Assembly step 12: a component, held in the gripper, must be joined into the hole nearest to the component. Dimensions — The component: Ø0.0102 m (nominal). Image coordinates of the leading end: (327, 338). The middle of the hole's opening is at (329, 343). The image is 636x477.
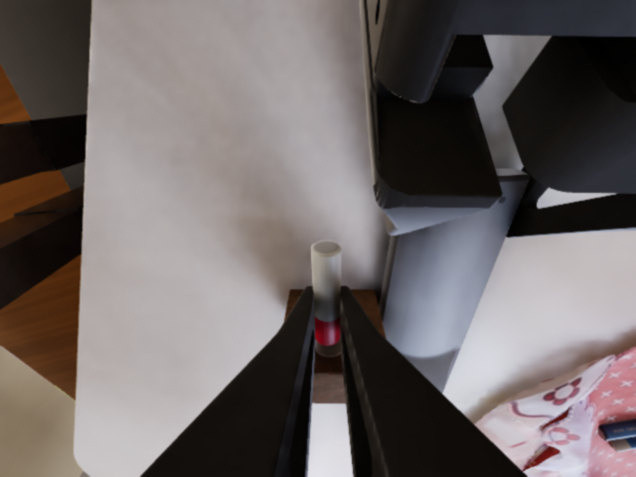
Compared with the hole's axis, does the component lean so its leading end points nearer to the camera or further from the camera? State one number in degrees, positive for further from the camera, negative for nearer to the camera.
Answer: 0
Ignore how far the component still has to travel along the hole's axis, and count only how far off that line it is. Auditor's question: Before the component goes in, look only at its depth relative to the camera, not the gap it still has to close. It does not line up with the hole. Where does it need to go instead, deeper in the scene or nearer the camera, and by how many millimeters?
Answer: Deeper in the scene, 1.5 mm
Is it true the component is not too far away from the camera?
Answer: Yes
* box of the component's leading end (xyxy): [315, 328, 339, 348]
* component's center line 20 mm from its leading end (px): (327, 301)
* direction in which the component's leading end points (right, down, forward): [0.03, 0.87, 0.49]
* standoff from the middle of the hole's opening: 4.7 mm
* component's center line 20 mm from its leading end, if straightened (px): (327, 301)
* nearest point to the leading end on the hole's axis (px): (329, 335)
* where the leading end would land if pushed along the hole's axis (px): (327, 346)
